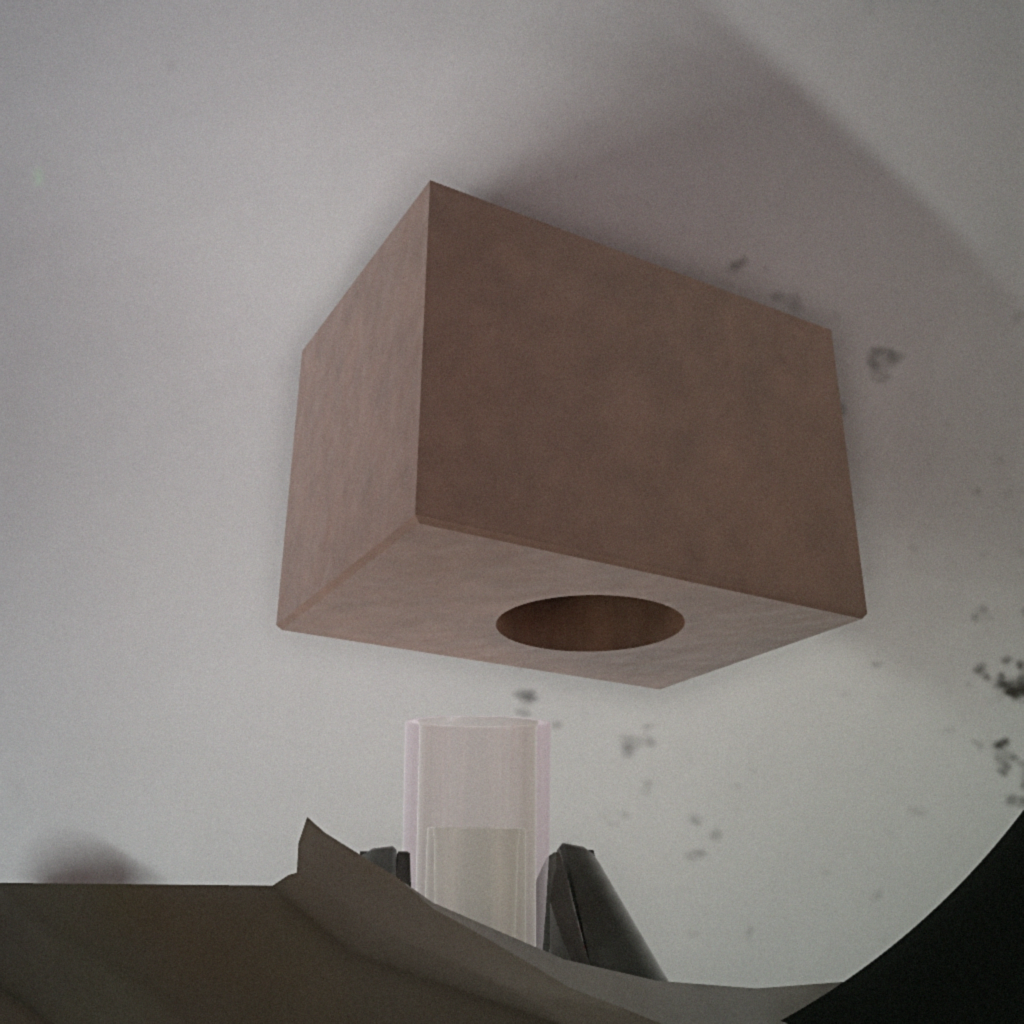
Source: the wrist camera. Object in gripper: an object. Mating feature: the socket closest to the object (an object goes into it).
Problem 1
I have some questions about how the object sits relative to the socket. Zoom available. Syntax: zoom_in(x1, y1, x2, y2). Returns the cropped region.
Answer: zoom_in(160, 390, 780, 1010)
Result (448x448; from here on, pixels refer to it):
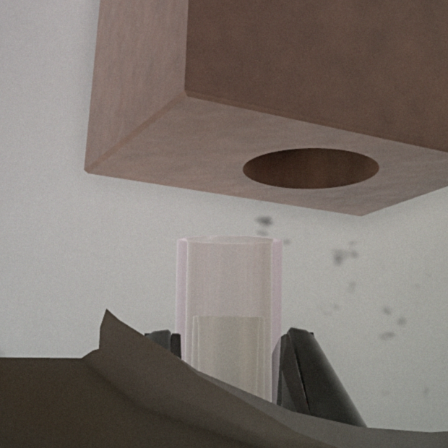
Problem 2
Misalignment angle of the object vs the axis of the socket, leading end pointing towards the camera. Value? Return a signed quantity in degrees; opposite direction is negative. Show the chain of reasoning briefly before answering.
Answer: Leading end at [229, 239]
10 mm back along its center line: [228, 311]
If it were straight, that would be at [228, 311]
The difference has a component of 1.4 px farther from the camera
At about 1.03 px/mm, that's 1.4 / 1.03 = 1.4 mm
Its rear end leans asin(1.4 / 10) = 8° that way, so its leading end points closer to the camera
Answer: 8
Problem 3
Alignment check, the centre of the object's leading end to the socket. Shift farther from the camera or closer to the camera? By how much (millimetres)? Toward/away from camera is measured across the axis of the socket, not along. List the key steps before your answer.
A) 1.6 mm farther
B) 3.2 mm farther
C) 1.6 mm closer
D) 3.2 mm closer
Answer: Leading end at [229, 239], socket at [310, 170]
Gap along the axis ≈ 11.4 mm
Pushed straight in, it lands at [231, 163]
Its miss has a component of 6.3 px closer to the camera
Scale that way ≈ 2.0 px/mm
Offset = 6.3 / 2.0 = 3.2 mm
Answer: B
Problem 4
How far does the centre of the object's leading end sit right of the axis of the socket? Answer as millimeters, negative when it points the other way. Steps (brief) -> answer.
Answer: Leading end at [229, 239], socket at [310, 170]
Gap along the axis ≈ 11.4 mm
Pushed straight in, it lands at [231, 163]
Its miss has a component of 79.3 px left
Scale that way ≈ 6.62 px/mm
Offset = 79.3 / 6.62 = 12.0 mm
Answer: -12.0
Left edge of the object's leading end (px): [177, 239]
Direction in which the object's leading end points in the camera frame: [0.01, -0.97, 0.26]
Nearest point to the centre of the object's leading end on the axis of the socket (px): [312, 244]
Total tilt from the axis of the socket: 8°
